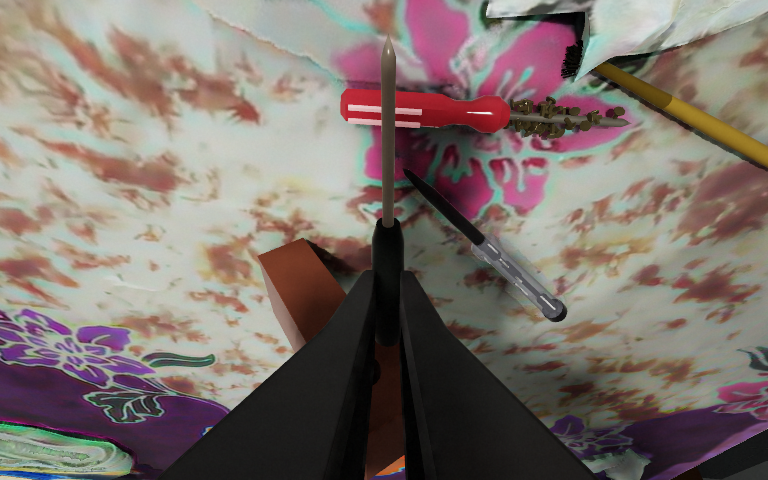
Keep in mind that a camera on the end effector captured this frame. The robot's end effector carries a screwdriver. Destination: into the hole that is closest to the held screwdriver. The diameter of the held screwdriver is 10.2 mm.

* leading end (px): (387, 337)
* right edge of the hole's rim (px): (381, 371)
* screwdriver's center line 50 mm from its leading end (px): (388, 220)
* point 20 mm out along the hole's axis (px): (362, 341)
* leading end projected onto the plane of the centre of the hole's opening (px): (386, 375)
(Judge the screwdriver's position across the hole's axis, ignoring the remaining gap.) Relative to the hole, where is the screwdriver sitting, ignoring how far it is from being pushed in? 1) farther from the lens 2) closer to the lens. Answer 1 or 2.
2
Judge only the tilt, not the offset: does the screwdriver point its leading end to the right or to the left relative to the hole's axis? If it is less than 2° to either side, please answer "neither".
neither
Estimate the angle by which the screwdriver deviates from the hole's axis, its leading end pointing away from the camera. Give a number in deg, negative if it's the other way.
-1
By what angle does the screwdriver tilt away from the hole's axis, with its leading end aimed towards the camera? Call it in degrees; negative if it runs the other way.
+1
